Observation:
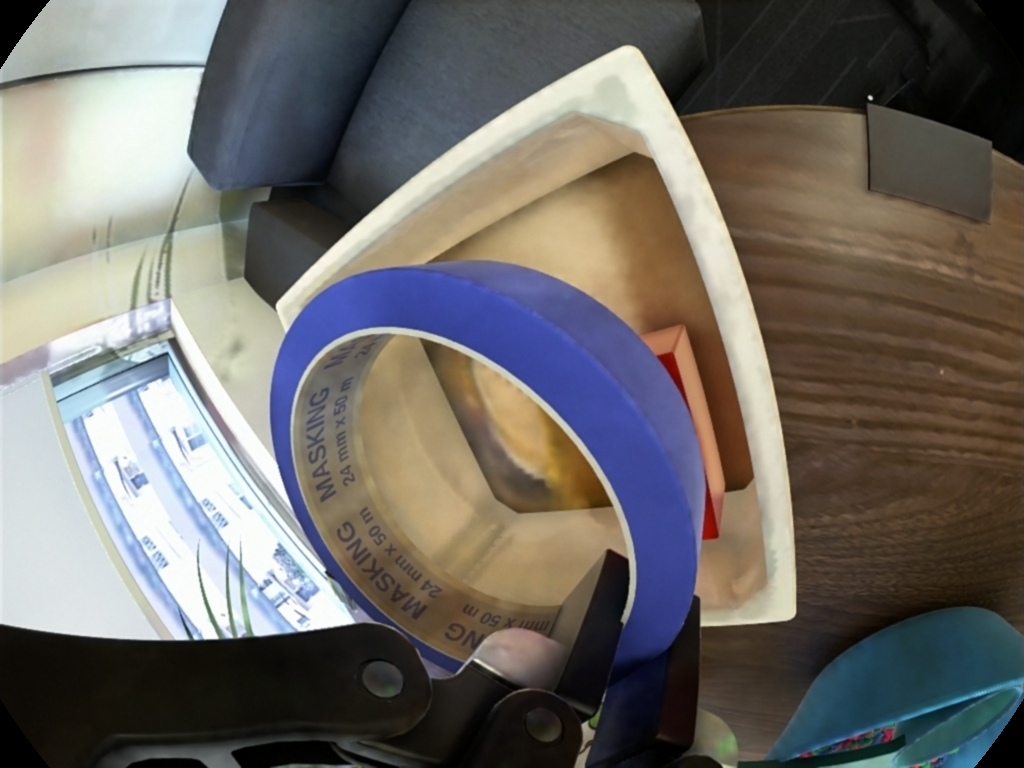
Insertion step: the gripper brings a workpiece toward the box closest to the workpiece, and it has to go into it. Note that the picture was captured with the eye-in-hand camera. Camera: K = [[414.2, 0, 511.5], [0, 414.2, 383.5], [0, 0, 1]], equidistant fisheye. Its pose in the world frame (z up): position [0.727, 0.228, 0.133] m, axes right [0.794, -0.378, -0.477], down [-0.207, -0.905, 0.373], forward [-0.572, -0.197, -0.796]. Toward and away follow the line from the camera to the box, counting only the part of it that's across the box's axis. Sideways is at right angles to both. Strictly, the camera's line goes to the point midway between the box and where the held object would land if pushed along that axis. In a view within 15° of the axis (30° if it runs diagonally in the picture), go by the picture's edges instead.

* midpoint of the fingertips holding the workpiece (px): (629, 600)
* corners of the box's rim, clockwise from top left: (286, 315), (617, 84), (772, 608), (435, 593)
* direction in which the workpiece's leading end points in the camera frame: [0.44, -0.30, 0.85]
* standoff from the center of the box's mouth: 9.1 mm
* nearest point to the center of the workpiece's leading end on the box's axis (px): (467, 467)

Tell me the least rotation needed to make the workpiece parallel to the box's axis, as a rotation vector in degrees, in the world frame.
[4, -4, 0]

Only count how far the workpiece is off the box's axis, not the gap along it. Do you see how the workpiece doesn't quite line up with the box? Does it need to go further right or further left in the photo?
It needs to go further left.

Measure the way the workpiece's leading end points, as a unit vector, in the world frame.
[-0.07, -0.06, -1.00]

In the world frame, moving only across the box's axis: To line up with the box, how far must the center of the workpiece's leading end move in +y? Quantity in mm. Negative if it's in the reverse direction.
4.0

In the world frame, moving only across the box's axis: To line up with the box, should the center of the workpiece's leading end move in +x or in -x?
-x

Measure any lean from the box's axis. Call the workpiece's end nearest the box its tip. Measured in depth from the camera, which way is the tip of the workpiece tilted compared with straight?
Away from the camera
